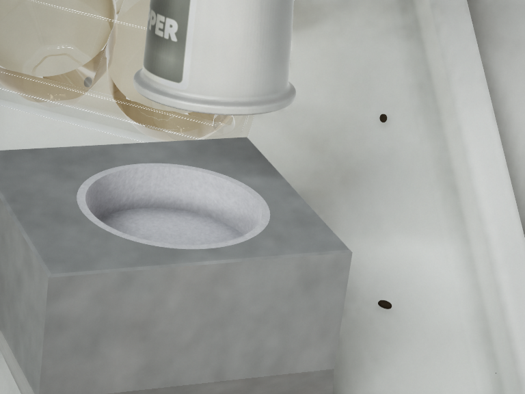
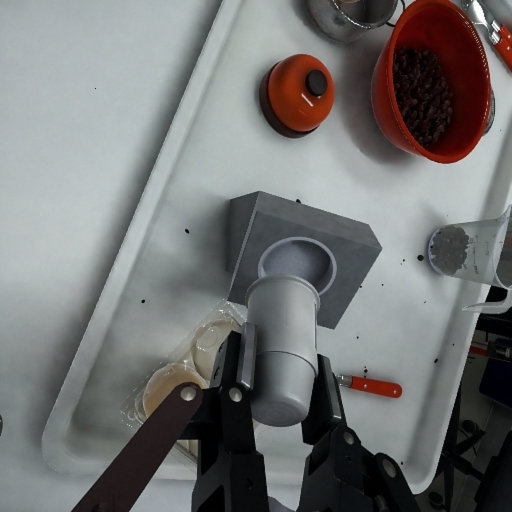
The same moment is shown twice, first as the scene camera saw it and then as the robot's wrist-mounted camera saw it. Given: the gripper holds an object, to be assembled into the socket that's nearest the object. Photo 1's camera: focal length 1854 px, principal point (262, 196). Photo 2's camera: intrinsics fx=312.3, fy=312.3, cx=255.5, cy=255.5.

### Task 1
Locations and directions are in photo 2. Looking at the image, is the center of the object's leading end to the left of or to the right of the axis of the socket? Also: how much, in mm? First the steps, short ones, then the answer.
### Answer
Leading end at (282, 301), socket at (296, 271)
Gap along the axis ≈ 32.7 mm
Pushed straight in, it lands at (281, 271)
Its miss has a component of 15.1 px left
Scale that way ≈ 1.41 px/mm
Offset = 15.1 / 1.41 = 10.7 mm
Answer: 10.7 mm left
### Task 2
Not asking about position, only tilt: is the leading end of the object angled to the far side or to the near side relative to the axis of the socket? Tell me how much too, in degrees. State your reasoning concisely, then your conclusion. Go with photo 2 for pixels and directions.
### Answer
If it were straight, the object would be seen about 39° from end-on
It's seen about 45° from end-on
Its back end leans 45 - 39 = 6° to the far side, so its leading end points to the near side
Answer: 6° to the near side
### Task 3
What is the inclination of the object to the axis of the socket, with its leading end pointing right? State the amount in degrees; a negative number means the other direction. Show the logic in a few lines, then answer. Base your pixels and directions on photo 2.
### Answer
Leading end at (282, 301)
50 mm back along its center line: (278, 372)
If it were straight, that would be at (283, 366)
The difference has a component of 5.8 px left
At about 2.04 px/mm, that's 5.8 / 2.04 = 2.8 mm
Its back end leans asin(2.8 / 50) = 3° that way, so its leading end points right
Answer: 3
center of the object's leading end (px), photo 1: (214, 92)
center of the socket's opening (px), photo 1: (173, 204)
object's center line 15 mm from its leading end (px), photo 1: (218, 41)
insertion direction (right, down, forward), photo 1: [-0.12, 0.90, 0.42]
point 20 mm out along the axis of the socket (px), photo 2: (298, 288)
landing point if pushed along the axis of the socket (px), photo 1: (201, 196)
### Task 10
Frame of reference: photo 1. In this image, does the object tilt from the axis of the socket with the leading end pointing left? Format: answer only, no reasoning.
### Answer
no
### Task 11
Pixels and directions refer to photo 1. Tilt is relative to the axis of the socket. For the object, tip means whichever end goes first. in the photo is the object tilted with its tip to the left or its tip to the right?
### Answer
right
